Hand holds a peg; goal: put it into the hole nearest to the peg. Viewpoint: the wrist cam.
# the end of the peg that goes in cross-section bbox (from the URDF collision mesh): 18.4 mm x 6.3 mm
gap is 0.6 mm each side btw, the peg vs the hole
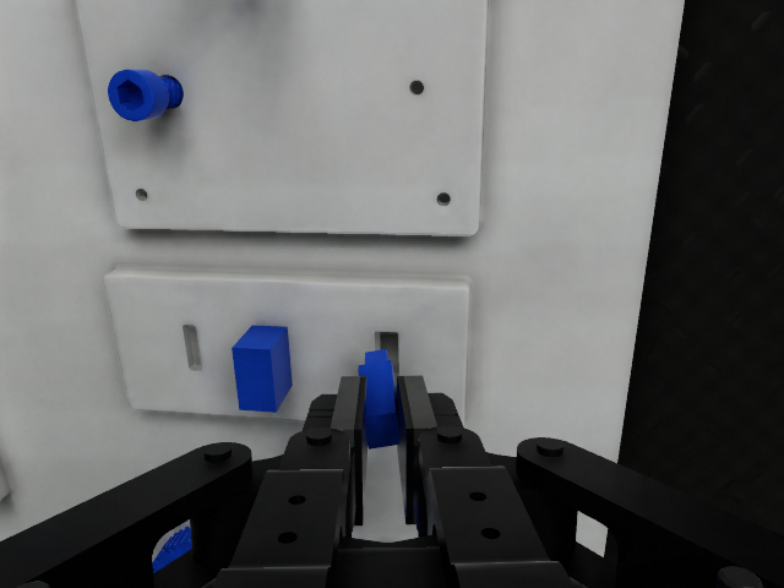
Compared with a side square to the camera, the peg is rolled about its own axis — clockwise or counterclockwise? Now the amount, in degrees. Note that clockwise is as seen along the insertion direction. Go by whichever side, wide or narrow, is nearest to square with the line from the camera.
counterclockwise, 9°

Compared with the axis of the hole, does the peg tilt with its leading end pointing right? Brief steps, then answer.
Leading end at (381, 378)
20 mm back along its center line: (381, 416)
If it were straight, that would be at (369, 415)
The difference has a component of 12.5 px right
At about 3.81 px/mm, that's 12.5 / 3.81 = 3.3 mm
Its tail end leans asin(3.3 / 20) = 9° that way, so its leading end points left
So: no

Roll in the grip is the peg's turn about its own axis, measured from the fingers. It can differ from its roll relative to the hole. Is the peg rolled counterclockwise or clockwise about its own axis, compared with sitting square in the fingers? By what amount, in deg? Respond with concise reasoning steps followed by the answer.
Across its leading end, its midline runs from (370, 379) to (391, 376)
Square in the fingers, that would run from (370, 378) to (391, 378)
So it's rolled about 10° counterclockwise
So: counterclockwise, 10°

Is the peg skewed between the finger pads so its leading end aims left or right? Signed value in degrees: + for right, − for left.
0

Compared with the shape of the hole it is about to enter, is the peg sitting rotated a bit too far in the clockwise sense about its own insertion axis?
No

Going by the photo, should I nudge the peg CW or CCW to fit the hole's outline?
Nudge it 9° CW.
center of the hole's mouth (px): (386, 360)
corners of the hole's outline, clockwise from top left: (374, 331), (398, 332), (399, 388), (375, 387)
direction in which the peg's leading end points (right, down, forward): [-0.03, -0.37, 0.93]
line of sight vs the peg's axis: 30°
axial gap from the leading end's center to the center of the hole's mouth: 11.6 mm
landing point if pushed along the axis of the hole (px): (387, 360)
